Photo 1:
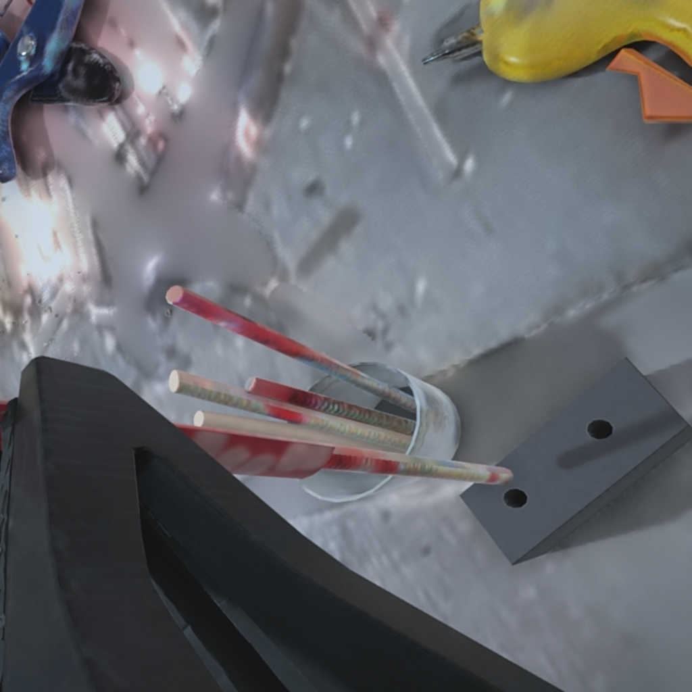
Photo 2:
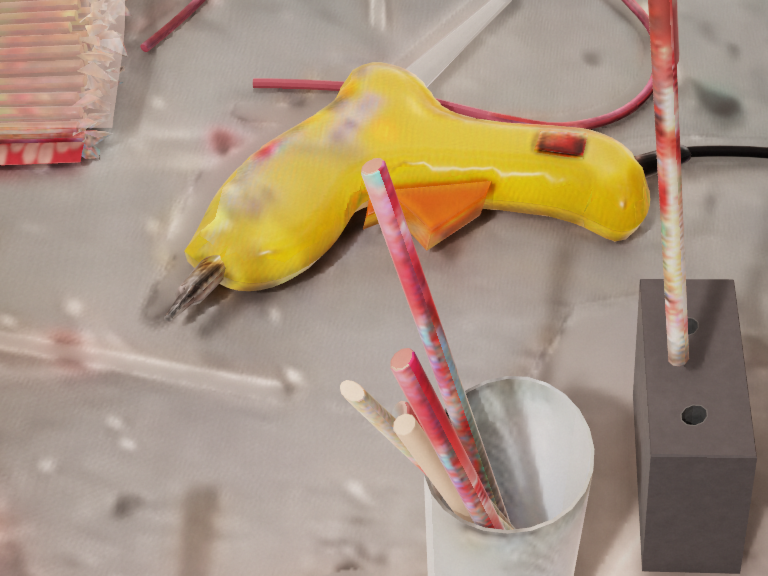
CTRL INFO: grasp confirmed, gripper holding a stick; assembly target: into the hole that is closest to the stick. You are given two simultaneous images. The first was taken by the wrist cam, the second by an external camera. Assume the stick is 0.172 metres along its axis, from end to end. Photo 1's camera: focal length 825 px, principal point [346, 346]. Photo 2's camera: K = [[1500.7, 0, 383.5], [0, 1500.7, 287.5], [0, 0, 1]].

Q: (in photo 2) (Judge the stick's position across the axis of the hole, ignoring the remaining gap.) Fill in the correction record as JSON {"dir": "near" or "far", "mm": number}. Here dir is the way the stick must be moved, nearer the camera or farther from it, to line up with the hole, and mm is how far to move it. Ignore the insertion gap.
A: {"dir": "near", "mm": 3.4}
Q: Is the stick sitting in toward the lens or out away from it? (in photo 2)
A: out
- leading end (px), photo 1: [503, 476]
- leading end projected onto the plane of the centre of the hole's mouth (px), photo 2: [674, 402]
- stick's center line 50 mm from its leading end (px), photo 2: [671, 200]
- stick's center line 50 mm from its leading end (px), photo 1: [414, 466]
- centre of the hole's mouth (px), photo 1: [515, 498]
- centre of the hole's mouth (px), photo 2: [694, 415]
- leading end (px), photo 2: [678, 359]
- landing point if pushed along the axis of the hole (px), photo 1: [516, 477]
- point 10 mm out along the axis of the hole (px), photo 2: [697, 385]
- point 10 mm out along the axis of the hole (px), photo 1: [506, 498]
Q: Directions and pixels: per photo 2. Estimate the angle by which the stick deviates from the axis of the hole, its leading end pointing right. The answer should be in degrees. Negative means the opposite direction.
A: 5
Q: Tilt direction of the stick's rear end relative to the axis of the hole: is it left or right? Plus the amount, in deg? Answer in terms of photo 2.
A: left, 5 deg
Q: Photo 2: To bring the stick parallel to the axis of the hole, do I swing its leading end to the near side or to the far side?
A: near side
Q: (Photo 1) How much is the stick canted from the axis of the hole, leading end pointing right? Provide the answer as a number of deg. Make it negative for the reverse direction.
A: 7
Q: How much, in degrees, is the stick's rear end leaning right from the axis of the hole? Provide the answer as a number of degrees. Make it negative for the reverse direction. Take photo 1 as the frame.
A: -7
